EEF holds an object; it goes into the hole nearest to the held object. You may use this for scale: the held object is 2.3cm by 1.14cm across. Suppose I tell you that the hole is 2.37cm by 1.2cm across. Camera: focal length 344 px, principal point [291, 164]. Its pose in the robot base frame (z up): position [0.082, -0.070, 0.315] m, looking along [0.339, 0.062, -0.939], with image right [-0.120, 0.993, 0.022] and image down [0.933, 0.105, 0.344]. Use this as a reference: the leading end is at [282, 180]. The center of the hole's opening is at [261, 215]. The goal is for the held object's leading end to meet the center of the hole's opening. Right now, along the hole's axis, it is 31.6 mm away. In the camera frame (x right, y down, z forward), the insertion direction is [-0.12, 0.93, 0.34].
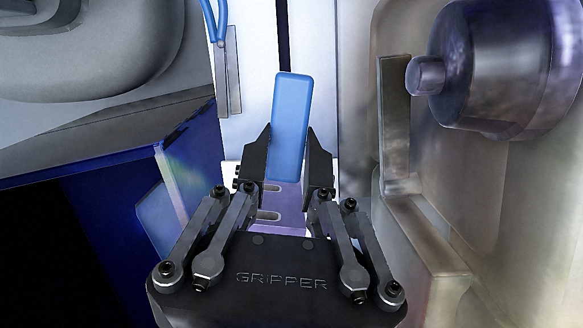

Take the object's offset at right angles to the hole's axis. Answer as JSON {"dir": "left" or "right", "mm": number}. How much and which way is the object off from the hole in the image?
{"dir": "right", "mm": 11.3}
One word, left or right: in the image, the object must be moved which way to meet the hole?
left
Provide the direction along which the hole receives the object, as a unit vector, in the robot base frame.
[1.00, 0.00, 0.00]
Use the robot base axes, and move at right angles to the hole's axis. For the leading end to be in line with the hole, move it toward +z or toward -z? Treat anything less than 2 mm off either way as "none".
-z
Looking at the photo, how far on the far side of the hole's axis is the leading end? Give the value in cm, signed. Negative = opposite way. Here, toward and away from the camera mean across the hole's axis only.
-0.94
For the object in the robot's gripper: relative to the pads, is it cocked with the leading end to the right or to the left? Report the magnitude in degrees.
0 degrees
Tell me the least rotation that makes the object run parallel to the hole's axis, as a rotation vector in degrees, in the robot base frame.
[0, 1, 0]
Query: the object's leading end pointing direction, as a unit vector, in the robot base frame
[1.00, -0.01, 0.01]
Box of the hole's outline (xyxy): [244, 209, 278, 220]
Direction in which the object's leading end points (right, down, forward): [-0.13, 0.94, 0.33]
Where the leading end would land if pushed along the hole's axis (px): [277, 223]
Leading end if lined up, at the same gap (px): [265, 173]
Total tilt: 1 degree
